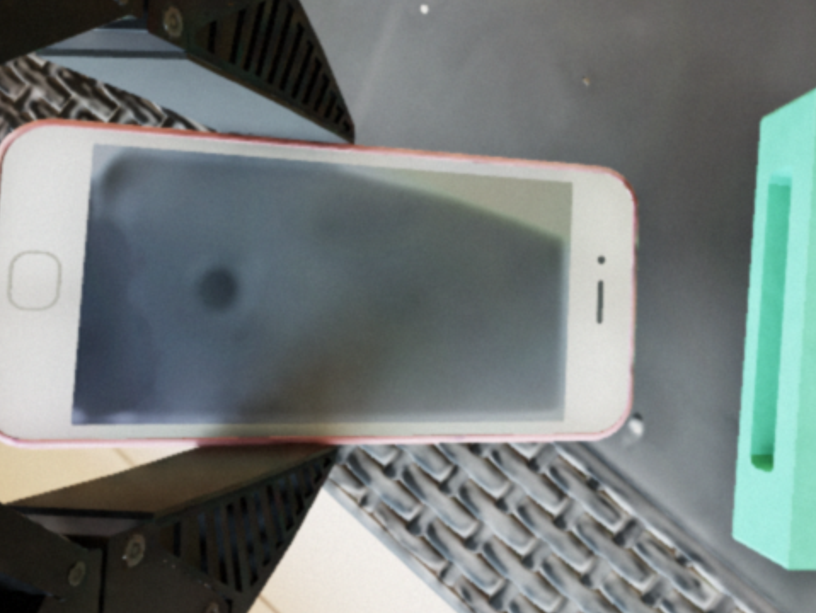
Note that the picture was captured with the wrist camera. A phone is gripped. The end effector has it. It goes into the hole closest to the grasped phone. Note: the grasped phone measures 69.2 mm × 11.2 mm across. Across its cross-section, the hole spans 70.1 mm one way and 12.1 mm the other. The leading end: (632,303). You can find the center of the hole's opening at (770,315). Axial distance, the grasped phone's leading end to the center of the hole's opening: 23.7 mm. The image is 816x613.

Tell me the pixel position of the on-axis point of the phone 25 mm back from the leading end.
(537,300)
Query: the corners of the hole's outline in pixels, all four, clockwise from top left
(769,172), (793,163), (772,474), (749,465)
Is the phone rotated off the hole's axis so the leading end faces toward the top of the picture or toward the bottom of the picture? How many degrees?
Up, 4°
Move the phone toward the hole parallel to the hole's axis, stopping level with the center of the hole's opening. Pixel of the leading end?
(716,312)
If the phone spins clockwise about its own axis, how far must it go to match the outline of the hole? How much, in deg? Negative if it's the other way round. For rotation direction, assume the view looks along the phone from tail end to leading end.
-1
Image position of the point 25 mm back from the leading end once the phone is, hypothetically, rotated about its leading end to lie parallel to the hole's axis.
(537,293)
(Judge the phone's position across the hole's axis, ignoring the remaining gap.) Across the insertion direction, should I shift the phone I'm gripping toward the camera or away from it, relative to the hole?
I should shift it toward the camera.
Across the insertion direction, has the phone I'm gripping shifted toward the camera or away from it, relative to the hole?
It has shifted away from the camera.
